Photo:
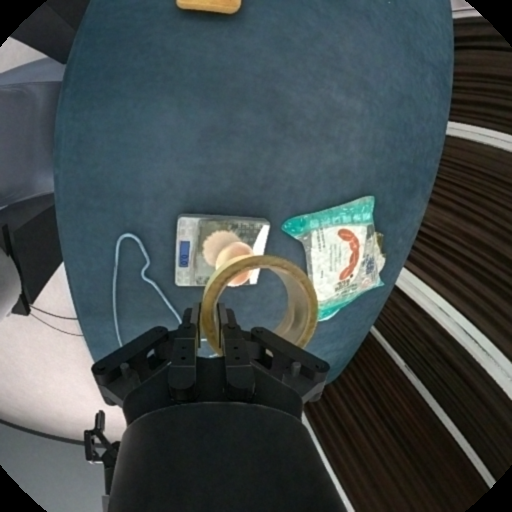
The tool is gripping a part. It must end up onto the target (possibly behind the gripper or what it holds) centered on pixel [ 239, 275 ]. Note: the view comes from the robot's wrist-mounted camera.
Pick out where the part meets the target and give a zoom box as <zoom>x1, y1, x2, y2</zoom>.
<zoom>180, 220, 320, 360</zoom>
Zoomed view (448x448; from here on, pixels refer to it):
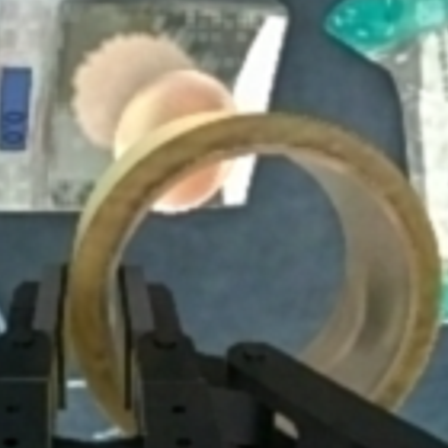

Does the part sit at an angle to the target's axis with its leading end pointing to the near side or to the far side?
far side

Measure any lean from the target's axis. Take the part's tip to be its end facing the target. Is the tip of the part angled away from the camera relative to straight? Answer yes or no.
yes

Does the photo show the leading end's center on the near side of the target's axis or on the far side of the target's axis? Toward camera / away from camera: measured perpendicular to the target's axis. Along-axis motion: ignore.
far side

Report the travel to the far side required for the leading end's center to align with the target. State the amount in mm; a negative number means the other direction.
-3.5

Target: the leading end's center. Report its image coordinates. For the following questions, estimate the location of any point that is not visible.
[229, 266]

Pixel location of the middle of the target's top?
[190, 176]

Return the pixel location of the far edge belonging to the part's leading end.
[292, 389]

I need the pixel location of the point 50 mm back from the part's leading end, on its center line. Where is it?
[265, 307]

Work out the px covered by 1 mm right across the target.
2.6

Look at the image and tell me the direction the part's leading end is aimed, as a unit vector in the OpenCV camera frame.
[-0.21, -0.02, 0.98]

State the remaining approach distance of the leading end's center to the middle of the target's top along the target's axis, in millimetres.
50.7 mm

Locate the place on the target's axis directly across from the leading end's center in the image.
[226, 258]

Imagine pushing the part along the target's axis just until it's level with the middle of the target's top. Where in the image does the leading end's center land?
[192, 183]

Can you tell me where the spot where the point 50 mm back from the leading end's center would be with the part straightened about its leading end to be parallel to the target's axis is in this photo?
[280, 376]
